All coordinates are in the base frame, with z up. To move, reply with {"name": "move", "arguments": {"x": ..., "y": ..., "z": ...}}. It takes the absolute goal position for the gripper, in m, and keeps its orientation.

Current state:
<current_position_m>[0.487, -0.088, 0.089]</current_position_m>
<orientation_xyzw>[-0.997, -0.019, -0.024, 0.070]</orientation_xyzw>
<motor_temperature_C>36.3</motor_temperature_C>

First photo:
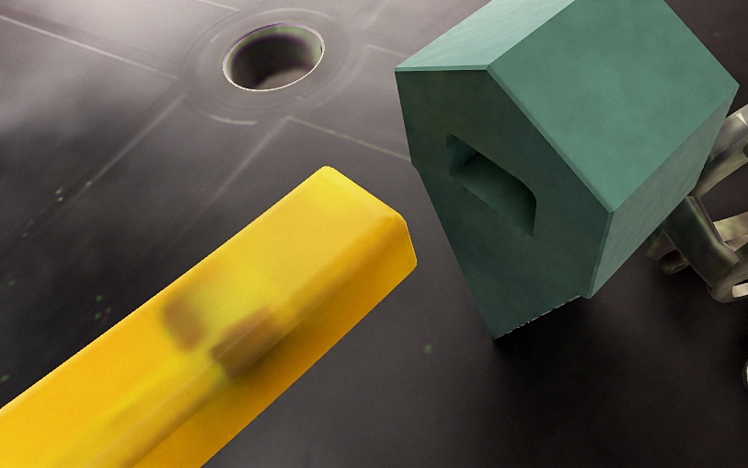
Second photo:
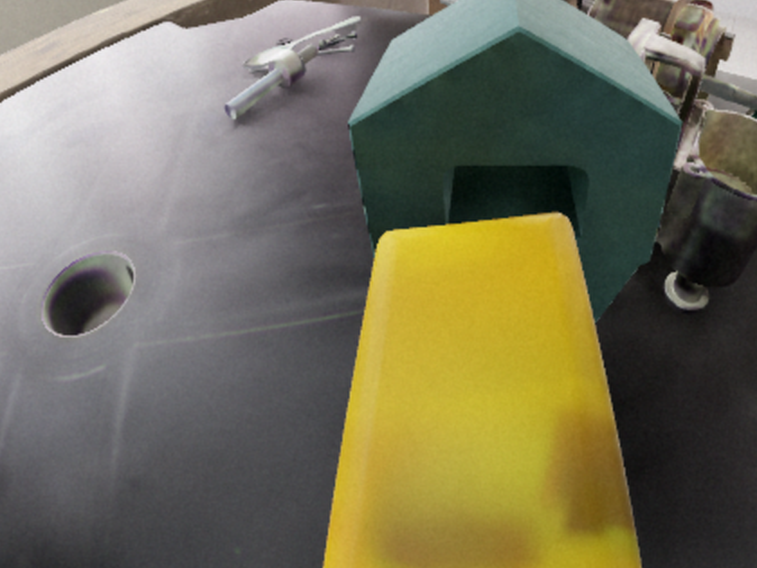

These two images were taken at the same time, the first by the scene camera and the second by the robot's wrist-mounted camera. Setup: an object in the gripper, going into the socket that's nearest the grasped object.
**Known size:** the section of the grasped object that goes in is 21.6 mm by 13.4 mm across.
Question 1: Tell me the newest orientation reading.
[-0.997, -0.019, -0.024, 0.070]
